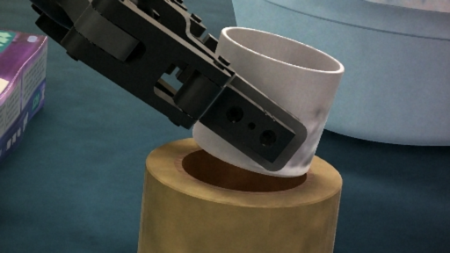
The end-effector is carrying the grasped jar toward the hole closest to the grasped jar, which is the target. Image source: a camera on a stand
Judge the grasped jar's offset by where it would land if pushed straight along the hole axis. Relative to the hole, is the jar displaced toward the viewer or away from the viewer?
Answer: Toward the viewer
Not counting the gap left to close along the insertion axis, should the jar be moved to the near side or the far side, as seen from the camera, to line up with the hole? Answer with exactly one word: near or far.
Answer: far
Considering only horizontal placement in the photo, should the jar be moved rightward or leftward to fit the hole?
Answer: It should be moved leftward.
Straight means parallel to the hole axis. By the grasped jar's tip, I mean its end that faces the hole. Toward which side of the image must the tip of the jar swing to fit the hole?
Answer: Right
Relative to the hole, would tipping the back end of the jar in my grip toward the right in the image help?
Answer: No
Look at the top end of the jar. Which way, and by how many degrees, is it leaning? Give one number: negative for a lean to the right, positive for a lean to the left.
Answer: -11°
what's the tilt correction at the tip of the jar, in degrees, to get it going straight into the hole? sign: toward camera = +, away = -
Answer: -4°
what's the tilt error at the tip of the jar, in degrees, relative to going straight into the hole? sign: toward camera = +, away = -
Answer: +4°
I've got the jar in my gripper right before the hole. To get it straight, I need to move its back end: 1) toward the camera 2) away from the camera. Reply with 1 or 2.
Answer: 1
